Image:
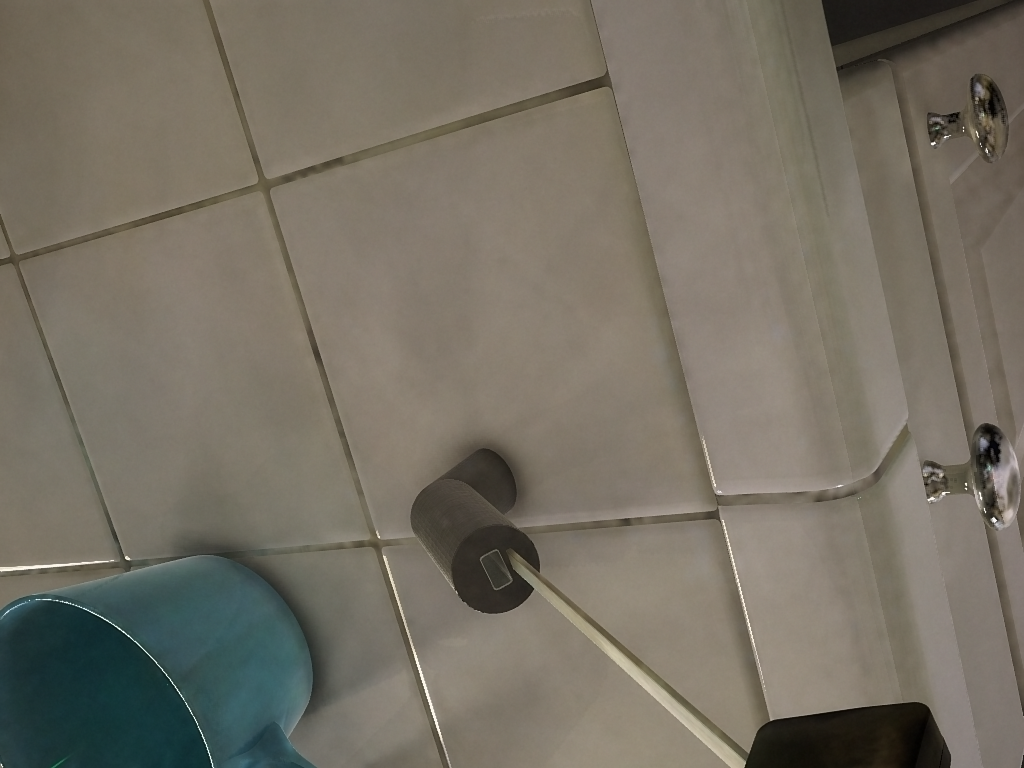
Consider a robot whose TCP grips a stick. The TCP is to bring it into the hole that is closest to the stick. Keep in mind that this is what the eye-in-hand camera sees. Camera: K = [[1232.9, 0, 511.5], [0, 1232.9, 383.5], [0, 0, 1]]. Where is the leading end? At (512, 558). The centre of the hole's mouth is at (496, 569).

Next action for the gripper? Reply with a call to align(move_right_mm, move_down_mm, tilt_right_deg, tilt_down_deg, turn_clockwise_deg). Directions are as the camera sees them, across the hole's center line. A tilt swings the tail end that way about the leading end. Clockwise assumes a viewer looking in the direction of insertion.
align(-3.2, 2.7, -4, -2, -3)

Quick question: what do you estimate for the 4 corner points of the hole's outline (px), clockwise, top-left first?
(480, 558), (497, 549), (512, 580), (495, 589)

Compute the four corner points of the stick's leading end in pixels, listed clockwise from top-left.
(505, 550), (511, 547), (518, 567), (513, 569)

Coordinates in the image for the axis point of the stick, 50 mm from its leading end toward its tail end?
(592, 630)

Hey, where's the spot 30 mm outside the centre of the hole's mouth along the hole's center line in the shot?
(529, 605)

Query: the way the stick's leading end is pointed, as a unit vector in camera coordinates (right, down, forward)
[-0.29, -0.12, 0.95]

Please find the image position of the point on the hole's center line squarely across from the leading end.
(498, 571)
